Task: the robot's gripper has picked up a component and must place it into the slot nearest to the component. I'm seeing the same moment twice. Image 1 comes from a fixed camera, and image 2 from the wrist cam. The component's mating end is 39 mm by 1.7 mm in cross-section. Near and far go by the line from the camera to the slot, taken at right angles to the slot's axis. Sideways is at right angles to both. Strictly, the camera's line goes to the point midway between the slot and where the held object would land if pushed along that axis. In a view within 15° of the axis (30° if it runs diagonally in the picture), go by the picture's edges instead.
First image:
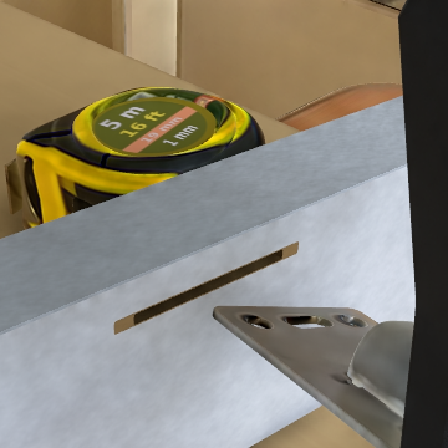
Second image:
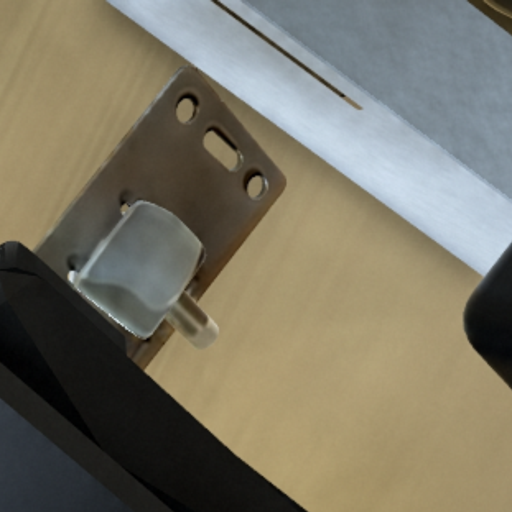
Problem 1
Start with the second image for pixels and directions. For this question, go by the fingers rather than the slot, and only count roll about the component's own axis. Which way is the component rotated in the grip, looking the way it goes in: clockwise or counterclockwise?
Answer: clockwise
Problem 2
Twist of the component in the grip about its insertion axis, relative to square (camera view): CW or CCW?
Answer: CW
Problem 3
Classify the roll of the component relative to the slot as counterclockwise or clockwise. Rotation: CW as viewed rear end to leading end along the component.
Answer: clockwise
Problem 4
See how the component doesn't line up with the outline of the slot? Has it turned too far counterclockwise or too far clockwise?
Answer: clockwise
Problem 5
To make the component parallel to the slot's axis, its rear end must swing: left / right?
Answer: right
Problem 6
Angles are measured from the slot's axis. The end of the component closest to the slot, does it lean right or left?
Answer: It leans right.
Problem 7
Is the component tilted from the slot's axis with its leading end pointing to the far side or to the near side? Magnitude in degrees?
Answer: 7° to the far side
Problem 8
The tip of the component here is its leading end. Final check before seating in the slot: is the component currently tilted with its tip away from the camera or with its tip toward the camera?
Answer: It is tilted with its tip 7° away from the camera.
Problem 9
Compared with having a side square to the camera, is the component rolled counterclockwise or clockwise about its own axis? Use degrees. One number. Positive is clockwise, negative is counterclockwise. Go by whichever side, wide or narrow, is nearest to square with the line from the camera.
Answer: 33
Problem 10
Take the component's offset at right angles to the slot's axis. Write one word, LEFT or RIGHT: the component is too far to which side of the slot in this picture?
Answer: RIGHT
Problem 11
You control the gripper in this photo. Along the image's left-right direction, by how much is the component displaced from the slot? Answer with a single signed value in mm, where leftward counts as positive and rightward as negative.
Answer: -4.3 mm
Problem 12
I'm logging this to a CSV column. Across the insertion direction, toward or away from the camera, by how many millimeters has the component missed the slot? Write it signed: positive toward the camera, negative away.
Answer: 2.3
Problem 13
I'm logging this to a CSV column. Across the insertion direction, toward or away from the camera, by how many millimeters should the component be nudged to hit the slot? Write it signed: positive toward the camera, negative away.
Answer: -2.3
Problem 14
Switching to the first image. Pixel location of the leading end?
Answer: [282, 309]
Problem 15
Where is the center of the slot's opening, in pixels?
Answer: [212, 285]
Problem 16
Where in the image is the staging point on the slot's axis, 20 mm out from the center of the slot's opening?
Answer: [275, 334]
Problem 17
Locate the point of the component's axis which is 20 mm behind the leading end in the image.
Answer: [349, 356]
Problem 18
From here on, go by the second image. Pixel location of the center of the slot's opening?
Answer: [270, 42]
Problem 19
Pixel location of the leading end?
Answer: [240, 121]
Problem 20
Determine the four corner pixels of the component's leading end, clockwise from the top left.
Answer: [185, 60], [190, 60], [291, 177], [286, 176]
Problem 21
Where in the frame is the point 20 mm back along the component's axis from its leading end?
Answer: [183, 195]
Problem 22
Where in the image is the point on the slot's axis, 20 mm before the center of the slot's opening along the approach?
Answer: [216, 120]
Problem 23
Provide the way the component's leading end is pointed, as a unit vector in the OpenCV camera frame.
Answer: [0.62, -0.79, 0.05]
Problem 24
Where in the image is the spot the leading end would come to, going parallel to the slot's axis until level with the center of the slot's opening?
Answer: [290, 51]
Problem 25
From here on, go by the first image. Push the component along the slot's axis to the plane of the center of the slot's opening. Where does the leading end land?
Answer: [226, 267]
